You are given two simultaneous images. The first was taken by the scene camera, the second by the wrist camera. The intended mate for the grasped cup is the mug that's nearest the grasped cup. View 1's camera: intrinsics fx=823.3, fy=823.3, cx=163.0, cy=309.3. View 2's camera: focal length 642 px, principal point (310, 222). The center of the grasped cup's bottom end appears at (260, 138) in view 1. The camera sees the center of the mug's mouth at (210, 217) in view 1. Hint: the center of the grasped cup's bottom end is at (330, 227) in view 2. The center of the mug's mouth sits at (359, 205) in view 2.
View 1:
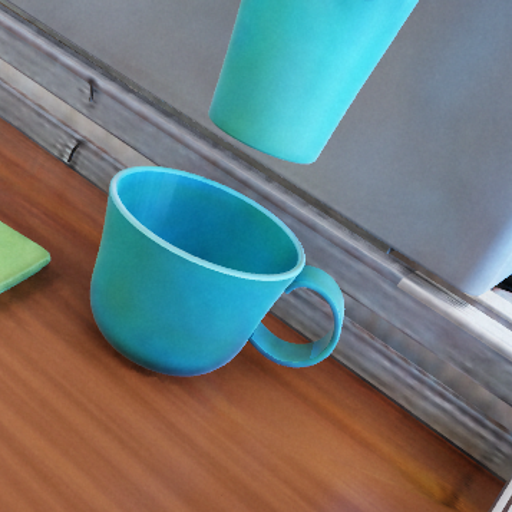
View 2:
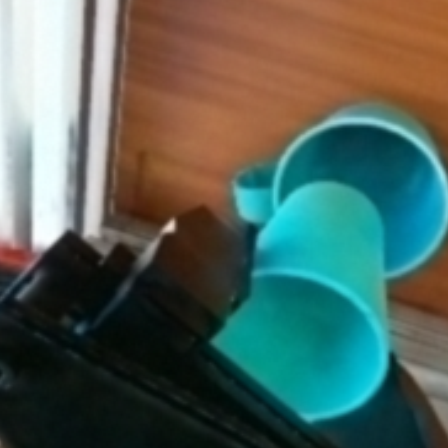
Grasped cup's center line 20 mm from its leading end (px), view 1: (294, 63)
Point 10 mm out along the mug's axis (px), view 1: (224, 185)
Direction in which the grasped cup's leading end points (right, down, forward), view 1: [-0.36, 0.82, 0.44]
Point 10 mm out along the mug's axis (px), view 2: (355, 218)
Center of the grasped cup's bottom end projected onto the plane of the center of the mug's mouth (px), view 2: (345, 188)
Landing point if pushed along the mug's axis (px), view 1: (218, 230)

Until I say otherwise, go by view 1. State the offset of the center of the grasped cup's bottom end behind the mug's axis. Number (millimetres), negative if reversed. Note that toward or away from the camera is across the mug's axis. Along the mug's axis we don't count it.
-6

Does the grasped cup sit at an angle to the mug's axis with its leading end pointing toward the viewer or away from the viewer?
Toward

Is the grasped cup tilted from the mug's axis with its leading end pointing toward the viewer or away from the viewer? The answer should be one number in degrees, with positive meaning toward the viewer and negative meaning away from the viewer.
3

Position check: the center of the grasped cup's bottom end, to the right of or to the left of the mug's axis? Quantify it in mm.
Right, 4 mm

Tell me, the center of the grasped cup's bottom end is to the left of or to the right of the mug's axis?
Right

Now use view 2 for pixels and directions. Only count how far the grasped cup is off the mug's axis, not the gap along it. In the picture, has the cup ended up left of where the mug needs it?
Yes

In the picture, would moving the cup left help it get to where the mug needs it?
No
